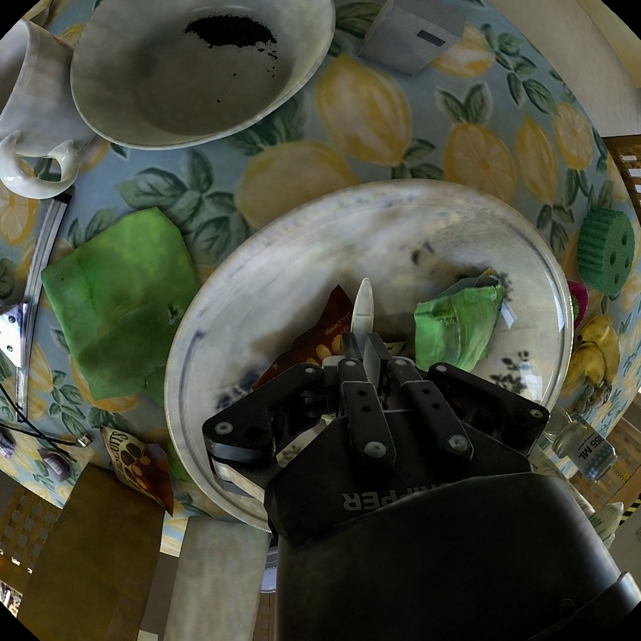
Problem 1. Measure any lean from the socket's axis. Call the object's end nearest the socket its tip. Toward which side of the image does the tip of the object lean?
Left
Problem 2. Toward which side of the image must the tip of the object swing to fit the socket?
Right
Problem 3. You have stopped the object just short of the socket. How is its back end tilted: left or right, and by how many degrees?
Right, 11°
